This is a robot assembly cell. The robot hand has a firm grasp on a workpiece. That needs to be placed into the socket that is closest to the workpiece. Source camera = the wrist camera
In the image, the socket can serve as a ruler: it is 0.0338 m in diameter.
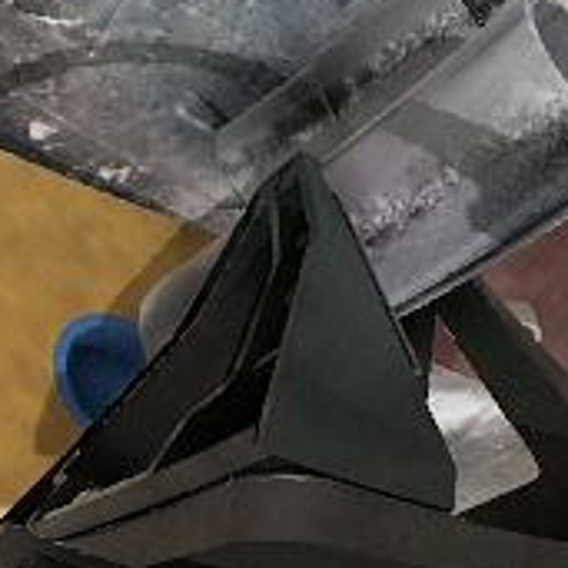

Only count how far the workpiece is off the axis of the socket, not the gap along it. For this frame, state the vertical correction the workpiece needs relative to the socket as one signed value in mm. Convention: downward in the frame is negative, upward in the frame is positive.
+1.4 mm

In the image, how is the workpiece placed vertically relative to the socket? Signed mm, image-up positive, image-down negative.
-1.4 mm

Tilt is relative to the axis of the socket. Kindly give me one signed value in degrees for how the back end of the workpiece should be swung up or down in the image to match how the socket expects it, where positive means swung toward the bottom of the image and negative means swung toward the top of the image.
-3°

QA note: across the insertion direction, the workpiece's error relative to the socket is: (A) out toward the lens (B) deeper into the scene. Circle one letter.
A

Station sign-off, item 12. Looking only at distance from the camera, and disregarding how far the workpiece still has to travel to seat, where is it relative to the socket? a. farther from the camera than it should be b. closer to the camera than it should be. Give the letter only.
b

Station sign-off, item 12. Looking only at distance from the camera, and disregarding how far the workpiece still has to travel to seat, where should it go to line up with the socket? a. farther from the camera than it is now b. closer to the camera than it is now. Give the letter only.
a

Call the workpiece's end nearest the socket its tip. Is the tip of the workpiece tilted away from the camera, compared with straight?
Yes
